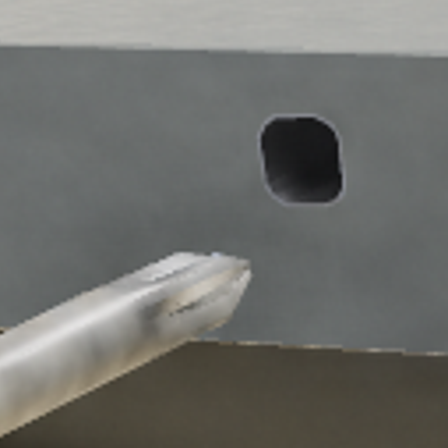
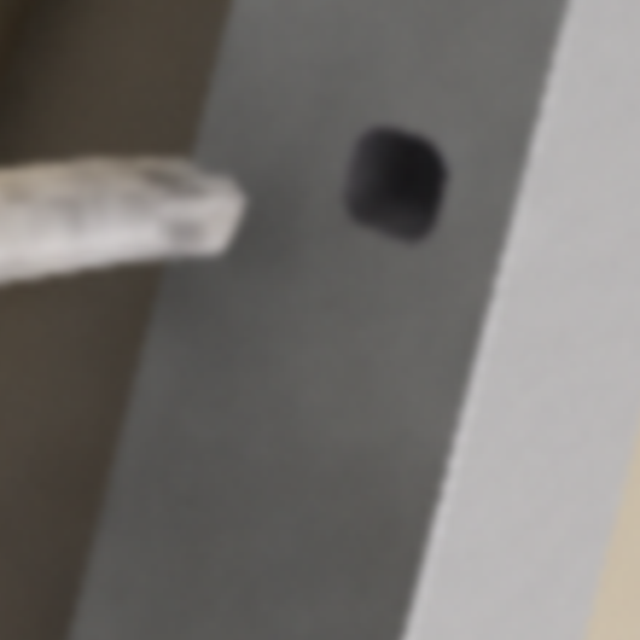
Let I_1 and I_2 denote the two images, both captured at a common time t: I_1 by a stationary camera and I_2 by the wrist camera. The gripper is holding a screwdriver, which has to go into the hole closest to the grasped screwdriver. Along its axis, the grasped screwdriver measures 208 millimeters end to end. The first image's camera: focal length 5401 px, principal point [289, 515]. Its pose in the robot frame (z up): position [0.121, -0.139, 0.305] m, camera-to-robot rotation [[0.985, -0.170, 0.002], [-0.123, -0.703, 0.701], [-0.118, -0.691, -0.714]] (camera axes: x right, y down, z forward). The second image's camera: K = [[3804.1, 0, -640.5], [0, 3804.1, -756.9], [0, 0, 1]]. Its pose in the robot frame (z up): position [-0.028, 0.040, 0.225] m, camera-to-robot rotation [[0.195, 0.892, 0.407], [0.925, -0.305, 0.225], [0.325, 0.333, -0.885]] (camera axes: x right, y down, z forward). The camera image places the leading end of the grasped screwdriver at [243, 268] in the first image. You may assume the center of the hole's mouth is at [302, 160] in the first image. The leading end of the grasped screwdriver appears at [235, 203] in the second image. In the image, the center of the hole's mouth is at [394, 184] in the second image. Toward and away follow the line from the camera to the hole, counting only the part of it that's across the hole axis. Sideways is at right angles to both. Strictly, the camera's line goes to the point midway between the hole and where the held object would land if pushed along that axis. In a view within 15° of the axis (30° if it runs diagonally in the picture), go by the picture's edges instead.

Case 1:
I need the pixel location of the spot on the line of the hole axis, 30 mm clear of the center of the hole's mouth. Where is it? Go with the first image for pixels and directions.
[55, 283]

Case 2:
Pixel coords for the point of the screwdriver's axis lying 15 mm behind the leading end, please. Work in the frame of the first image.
[119, 329]

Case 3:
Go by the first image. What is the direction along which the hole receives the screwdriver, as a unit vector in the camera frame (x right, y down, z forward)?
[0.52, -0.31, 0.80]

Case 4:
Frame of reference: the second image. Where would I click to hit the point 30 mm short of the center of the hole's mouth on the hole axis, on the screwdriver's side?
[156, 207]

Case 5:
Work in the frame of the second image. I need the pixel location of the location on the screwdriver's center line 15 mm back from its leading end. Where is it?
[114, 218]

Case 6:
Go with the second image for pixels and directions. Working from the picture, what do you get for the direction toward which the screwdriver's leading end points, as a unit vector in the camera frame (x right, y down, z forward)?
[0.62, 0.14, 0.77]

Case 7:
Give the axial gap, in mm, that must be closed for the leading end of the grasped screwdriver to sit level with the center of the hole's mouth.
12 mm

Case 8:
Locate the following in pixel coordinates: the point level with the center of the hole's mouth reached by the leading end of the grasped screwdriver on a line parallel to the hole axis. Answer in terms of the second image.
[325, 194]

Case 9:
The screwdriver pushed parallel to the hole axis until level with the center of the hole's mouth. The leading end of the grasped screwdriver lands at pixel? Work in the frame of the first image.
[335, 220]

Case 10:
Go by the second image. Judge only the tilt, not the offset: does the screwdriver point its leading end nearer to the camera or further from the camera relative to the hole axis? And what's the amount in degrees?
1° further

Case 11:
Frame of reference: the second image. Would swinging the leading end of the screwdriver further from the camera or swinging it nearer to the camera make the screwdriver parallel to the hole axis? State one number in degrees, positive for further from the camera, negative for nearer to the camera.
-1

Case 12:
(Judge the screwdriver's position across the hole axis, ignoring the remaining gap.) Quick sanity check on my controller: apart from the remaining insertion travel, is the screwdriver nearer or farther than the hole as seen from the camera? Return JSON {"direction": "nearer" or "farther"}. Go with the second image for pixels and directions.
{"direction": "farther"}

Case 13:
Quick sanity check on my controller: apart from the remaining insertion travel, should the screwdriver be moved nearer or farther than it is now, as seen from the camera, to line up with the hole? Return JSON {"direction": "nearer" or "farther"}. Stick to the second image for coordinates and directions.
{"direction": "nearer"}
